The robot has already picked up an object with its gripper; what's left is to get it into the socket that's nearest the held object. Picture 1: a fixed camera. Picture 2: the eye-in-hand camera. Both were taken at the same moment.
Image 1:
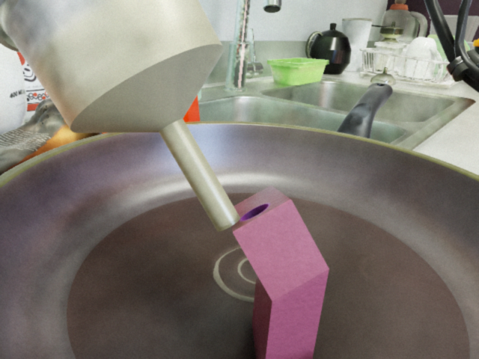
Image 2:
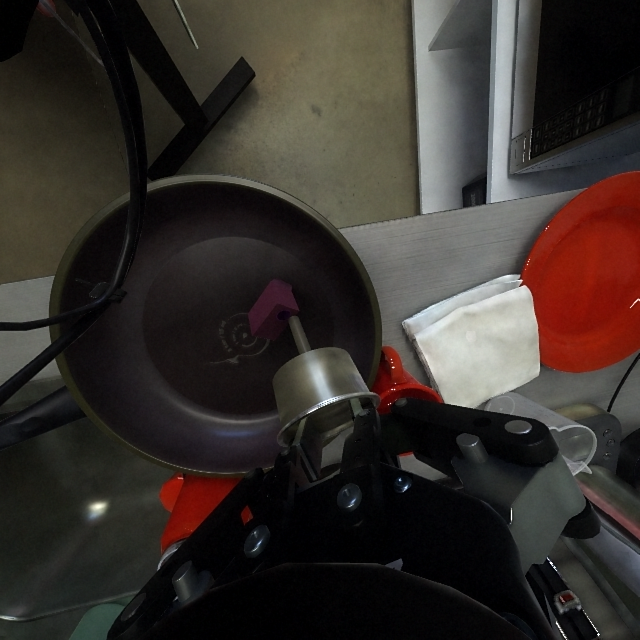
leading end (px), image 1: (228, 224)
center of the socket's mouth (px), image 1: (254, 212)
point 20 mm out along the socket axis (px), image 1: (228, 165)
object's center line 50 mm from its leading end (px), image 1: (160, 107)
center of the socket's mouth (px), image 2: (283, 315)
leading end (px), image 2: (293, 319)
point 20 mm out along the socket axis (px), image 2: (289, 332)
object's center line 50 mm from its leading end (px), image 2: (310, 365)
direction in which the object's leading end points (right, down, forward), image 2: [-0.34, -0.70, 0.63]
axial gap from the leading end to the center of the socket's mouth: 0.6 mm
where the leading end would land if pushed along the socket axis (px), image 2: (293, 319)
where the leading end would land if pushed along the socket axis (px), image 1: (229, 225)
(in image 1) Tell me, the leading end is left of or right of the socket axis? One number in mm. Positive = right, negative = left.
-10.8
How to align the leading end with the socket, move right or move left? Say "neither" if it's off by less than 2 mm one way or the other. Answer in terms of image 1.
right
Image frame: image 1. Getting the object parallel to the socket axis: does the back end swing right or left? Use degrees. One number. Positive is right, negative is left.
0.5
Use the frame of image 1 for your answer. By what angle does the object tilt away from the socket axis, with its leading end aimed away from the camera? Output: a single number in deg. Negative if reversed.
-0.3
